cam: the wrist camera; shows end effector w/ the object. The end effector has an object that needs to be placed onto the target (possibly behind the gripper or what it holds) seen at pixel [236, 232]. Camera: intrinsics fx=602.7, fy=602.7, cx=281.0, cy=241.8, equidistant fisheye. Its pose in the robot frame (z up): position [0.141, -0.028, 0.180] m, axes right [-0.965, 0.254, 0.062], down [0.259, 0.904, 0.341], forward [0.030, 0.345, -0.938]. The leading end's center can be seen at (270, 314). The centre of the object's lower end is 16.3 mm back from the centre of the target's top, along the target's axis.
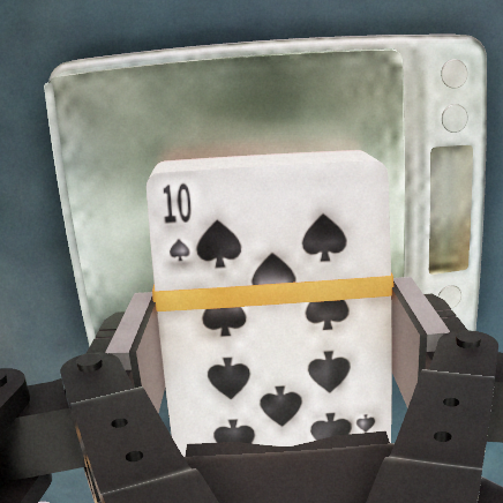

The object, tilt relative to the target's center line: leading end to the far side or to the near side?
Far side
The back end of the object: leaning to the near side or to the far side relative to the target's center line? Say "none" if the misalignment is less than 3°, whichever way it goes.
Near side
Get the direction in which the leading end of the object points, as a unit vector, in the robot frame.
[0.03, 0.19, -0.98]
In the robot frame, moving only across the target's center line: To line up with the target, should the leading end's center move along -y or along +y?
-y
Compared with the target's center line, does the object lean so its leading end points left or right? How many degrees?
1° right
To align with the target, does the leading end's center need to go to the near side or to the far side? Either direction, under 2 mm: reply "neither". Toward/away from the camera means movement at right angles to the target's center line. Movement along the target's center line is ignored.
Near side
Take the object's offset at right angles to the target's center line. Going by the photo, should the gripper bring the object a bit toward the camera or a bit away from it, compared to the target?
A bit toward the camera, 18.3 mm.
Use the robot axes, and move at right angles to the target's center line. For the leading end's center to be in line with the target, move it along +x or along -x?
+x
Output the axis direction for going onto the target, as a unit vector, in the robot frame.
[0.00, 0.00, -1.00]
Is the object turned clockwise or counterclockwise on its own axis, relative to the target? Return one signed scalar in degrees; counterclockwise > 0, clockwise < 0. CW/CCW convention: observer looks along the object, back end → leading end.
-1
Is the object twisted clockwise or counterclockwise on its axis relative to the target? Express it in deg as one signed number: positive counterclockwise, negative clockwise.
-1
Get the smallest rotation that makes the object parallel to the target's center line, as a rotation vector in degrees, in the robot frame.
[-11, 2, 0]
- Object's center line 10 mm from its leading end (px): (271, 325)
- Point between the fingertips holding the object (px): (275, 323)
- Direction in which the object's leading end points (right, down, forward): [-0.04, -0.16, 0.99]
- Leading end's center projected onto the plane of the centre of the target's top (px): (268, 289)
